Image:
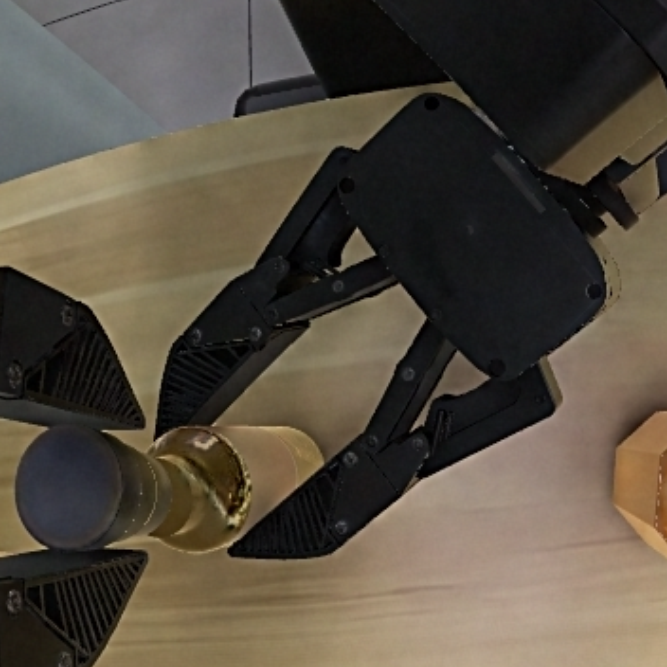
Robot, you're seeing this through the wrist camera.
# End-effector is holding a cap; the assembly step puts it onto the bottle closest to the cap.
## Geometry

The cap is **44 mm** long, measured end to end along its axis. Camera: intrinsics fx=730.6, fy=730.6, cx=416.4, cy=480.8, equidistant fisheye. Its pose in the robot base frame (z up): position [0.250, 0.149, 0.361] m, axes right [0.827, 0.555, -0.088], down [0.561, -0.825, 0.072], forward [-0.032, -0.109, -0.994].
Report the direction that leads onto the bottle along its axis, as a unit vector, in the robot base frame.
[0.00, 0.00, -1.00]
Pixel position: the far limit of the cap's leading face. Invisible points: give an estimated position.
(96, 502)
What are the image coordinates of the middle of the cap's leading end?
(133, 494)
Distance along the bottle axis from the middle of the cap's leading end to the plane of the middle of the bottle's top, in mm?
5.0 mm
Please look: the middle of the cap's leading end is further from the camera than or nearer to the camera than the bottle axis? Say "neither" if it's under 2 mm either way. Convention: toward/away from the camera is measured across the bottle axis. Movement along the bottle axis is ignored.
Further
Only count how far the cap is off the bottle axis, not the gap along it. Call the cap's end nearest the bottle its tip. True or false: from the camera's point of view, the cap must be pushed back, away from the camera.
False
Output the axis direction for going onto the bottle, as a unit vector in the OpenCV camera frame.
[0.09, -0.07, 0.99]
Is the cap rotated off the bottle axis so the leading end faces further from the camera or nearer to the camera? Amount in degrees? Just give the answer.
Further, 5 degrees
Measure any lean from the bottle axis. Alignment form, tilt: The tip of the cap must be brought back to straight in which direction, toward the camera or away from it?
The tip must be brought back 5° toward the camera.
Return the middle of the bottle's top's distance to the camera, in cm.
23.4 cm
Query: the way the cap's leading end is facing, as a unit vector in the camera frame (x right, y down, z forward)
[0.02, 0.05, 1.00]
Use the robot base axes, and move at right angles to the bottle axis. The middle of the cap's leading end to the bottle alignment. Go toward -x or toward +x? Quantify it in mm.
+x, 5.7 mm
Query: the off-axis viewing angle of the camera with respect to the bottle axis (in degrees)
26 degrees
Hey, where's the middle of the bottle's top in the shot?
(156, 498)
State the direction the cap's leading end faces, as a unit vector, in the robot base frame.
[0.01, -0.13, -0.99]
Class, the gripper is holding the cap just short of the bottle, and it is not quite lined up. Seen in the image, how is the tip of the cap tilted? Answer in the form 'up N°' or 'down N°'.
down 6°
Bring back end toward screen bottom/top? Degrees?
Toward screen bottom, 6°
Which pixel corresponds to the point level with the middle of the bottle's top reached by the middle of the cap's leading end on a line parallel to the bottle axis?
(140, 493)
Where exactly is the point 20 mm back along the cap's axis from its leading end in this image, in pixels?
(106, 492)
